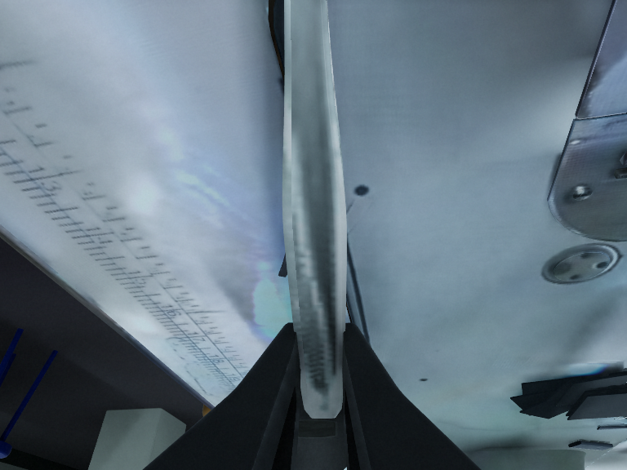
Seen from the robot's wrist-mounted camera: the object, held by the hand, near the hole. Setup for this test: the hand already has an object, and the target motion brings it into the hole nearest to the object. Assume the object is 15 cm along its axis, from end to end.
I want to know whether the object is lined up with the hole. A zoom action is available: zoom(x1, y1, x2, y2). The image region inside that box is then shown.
zoom(260, 300, 430, 470)
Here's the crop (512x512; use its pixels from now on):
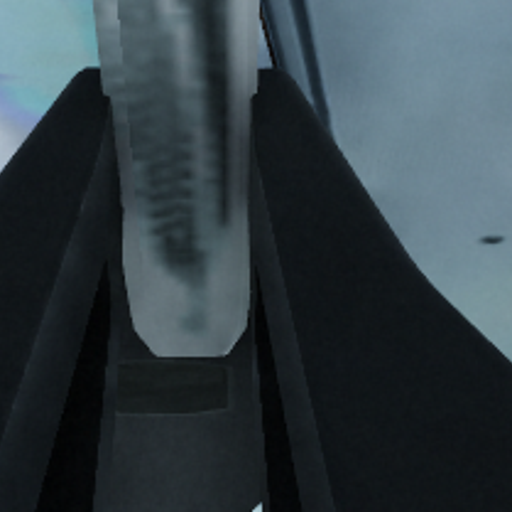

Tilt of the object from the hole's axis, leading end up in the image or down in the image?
down

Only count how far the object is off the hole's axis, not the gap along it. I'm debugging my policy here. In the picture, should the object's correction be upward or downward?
Downward

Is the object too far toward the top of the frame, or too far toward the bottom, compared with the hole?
Too far toward the top

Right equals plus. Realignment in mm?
-3 mm

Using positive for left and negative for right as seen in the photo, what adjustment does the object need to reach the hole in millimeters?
+3 mm
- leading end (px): (190, 339)
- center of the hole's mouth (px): (164, 388)
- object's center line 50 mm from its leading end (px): (180, 24)
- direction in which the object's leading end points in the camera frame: [0.03, 0.74, 0.67]

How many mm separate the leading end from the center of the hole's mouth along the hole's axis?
Hard to tell from nearly end-on: about 1 to 16 mm. A side view would settle it.
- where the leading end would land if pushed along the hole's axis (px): (190, 333)
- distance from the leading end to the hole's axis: 6 mm
